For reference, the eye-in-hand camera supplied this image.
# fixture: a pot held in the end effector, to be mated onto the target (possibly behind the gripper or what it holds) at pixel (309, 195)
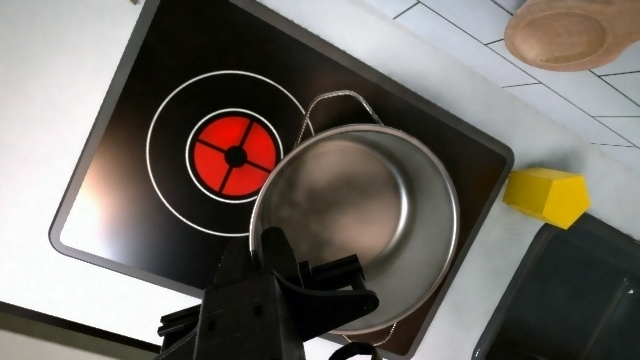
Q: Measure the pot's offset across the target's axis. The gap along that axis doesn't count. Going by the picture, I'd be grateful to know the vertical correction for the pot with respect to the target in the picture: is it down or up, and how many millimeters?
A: Up, 10.9 mm
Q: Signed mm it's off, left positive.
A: -19.6 mm
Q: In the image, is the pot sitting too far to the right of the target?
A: Yes
